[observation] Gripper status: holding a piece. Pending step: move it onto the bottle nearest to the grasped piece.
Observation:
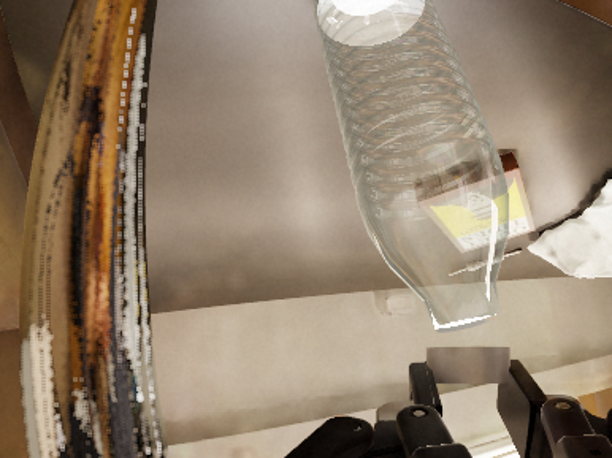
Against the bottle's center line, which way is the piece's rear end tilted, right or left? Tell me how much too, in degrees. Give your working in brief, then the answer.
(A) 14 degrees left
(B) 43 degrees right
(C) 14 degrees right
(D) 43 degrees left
Leading end at (468, 347)
10 mm back along its center line: (468, 376)
If it were straight, that would be at (474, 375)
The difference has a component of 6.8 px left
At about 2.85 px/mm, that's 6.8 / 2.85 = 2.4 mm
Its rear end leans asin(2.4 / 10) = 14° that way, so its leading end points right
Answer: A
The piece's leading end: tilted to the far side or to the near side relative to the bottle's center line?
Near side
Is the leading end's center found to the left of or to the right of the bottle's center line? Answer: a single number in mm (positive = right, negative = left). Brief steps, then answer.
Leading end at (468, 347), bottle at (468, 322)
Gap along the axis ≈ 10.0 mm
Pushed straight on, it lands at (461, 320)
Its miss has a component of 6.4 px left
Scale that way ≈ 2.75 px/mm
Offset = 6.4 / 2.75 = 2.3 mm
Answer: -2.3
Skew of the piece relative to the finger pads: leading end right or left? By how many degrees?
Right, 1 degree
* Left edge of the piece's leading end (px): (426, 348)
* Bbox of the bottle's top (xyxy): [435, 311, 500, 332]
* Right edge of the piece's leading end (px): (509, 347)
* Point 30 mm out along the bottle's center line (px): (487, 401)
